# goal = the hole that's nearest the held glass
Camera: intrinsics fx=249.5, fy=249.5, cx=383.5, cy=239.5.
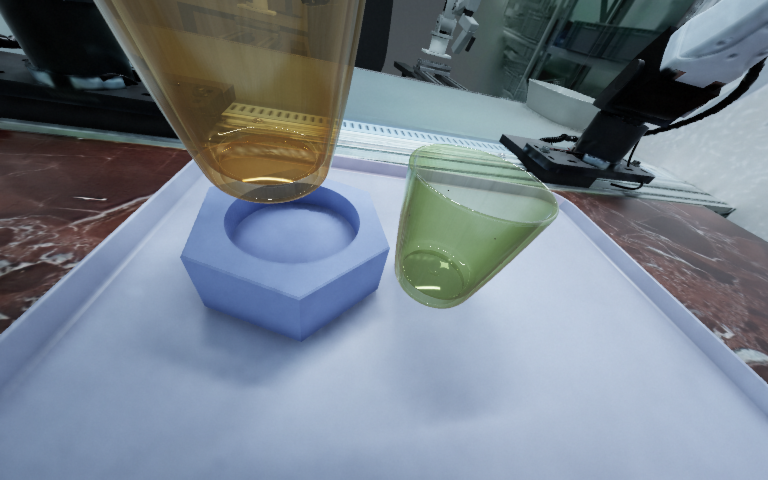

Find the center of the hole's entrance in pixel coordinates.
[297, 215]
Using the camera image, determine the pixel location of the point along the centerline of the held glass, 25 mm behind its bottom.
[264, 124]
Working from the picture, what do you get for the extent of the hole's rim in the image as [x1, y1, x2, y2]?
[224, 182, 359, 263]
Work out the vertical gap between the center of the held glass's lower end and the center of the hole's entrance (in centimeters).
1.50
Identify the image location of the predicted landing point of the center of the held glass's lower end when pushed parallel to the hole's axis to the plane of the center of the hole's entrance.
[274, 191]
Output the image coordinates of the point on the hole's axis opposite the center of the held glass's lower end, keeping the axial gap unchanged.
[296, 192]
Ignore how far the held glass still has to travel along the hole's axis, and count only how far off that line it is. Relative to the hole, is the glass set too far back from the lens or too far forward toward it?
Too far back from the lens, 24.1 mm.
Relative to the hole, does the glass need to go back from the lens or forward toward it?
Forward toward the lens, 24.1 mm.
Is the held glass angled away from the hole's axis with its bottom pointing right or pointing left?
Right
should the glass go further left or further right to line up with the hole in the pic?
further right
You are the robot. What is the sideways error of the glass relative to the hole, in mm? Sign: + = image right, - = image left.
-11.0 mm
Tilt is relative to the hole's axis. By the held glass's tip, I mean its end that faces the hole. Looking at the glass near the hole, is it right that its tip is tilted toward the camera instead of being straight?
No
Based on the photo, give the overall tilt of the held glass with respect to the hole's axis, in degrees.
8
